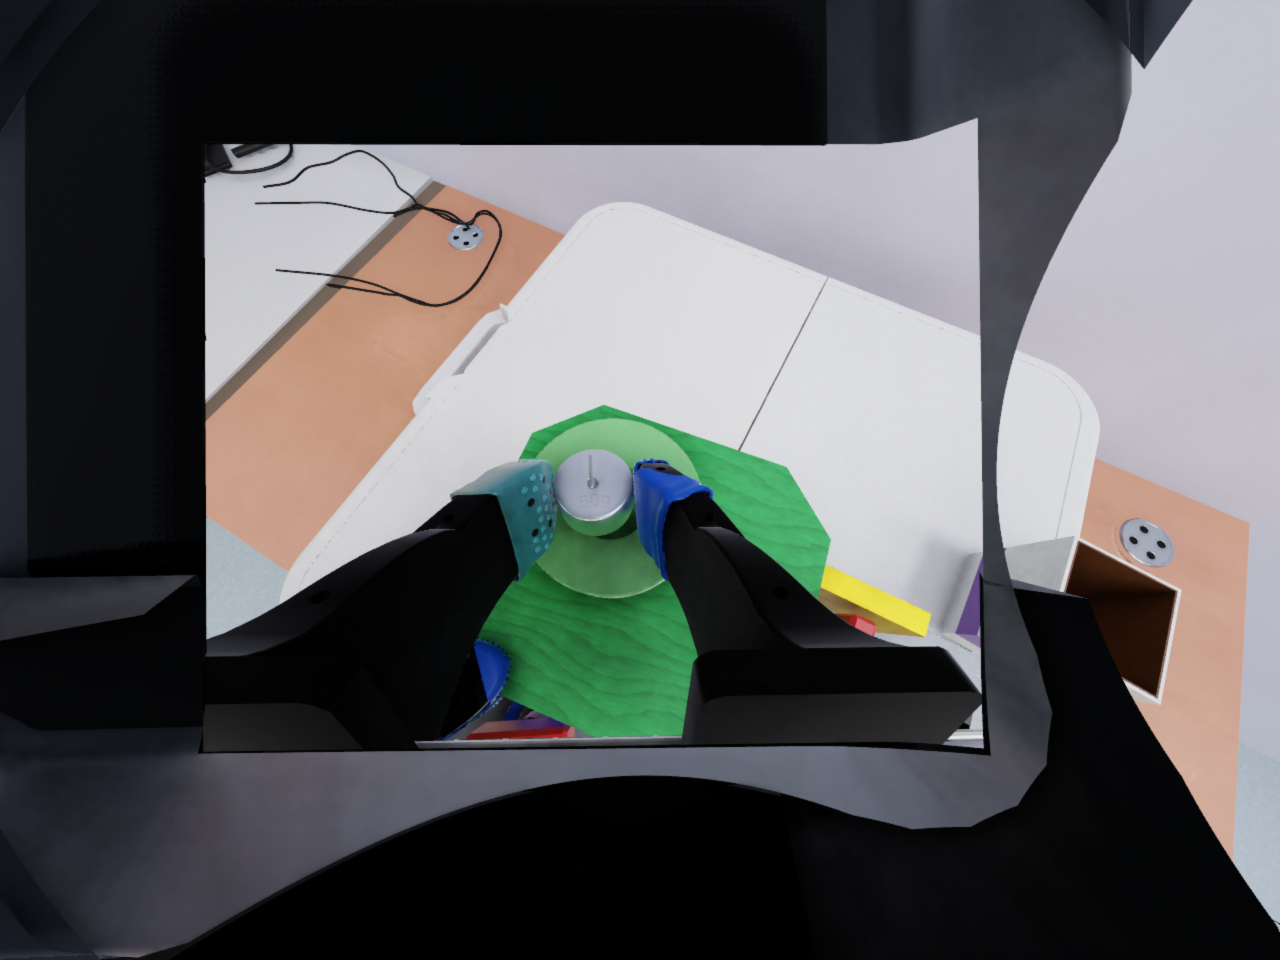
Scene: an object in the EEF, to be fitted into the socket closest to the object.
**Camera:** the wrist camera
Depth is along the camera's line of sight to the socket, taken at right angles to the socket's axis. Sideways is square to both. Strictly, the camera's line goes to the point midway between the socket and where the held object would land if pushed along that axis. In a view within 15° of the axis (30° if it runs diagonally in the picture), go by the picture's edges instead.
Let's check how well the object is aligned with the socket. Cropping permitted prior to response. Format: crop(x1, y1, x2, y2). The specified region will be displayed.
crop(500, 390, 680, 570)
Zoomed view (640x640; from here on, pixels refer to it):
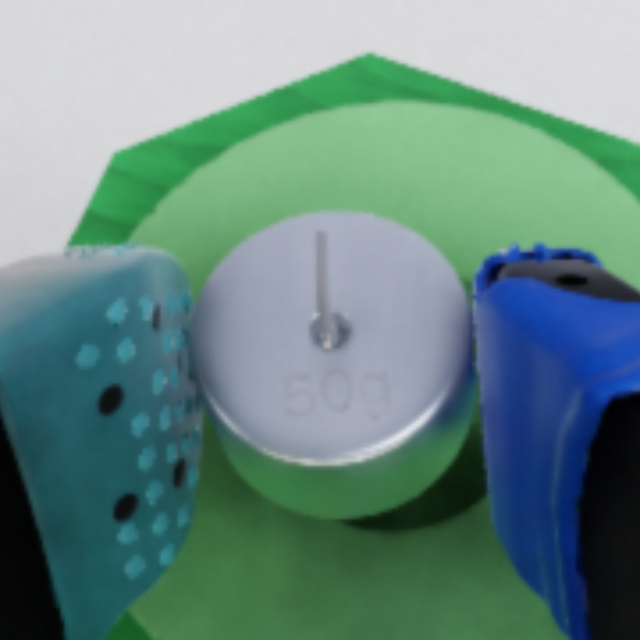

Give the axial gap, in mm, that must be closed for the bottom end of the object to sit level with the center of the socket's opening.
10.3 mm

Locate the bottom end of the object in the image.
[346, 398]

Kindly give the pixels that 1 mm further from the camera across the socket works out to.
9.3

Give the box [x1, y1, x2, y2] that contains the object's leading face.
[216, 285, 474, 521]

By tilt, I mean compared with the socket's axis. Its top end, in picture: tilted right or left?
right

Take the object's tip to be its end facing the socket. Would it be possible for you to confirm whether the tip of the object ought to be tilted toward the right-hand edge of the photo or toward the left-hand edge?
It ought to be tilted toward the right-hand edge.

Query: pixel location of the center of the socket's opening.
[393, 392]

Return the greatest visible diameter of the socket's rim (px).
282 px

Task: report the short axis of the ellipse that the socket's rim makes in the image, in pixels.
268 px

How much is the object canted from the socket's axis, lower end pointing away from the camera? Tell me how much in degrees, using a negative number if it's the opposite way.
-7.1

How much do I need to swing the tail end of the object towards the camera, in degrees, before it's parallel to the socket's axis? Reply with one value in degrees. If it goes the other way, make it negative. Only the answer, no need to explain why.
7.1

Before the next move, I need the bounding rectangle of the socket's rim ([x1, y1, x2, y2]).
[253, 261, 533, 531]

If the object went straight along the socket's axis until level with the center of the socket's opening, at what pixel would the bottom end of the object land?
[357, 425]

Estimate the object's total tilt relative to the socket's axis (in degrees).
7.9°
